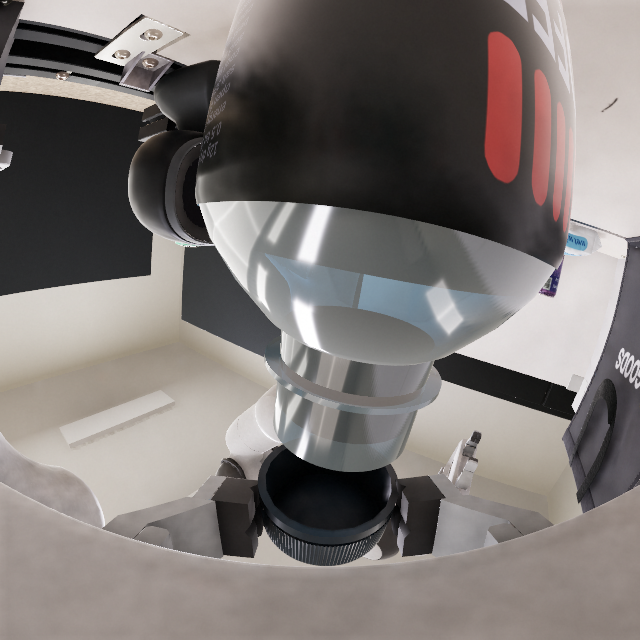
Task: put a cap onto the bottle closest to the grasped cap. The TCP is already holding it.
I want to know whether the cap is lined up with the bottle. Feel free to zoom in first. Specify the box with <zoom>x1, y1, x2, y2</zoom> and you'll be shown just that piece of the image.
<zoom>250, 330, 480, 560</zoom>
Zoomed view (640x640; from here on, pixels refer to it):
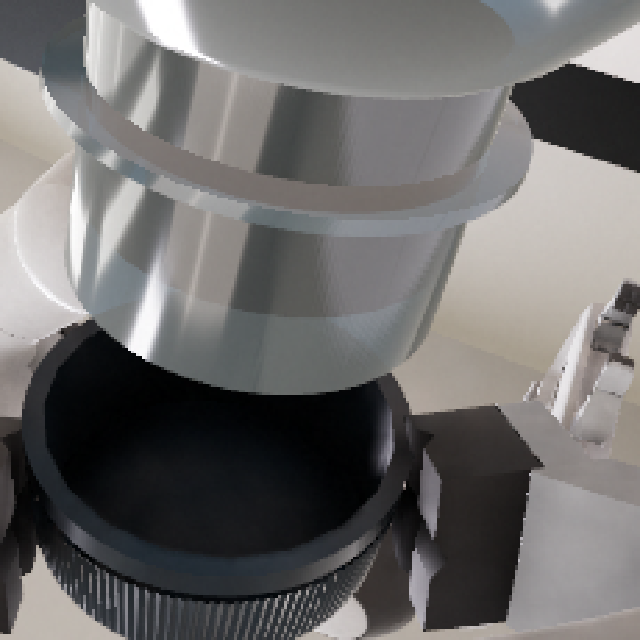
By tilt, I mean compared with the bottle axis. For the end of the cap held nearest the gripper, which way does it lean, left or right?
right
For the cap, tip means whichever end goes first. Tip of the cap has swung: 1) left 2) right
1
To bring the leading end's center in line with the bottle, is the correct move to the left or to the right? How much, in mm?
0 mm
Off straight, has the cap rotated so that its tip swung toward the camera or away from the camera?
Toward the camera
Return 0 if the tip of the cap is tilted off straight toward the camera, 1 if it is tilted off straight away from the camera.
0
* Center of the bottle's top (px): (252,265)
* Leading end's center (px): (220,413)
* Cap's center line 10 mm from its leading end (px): (212,472)
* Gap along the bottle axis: 19 mm
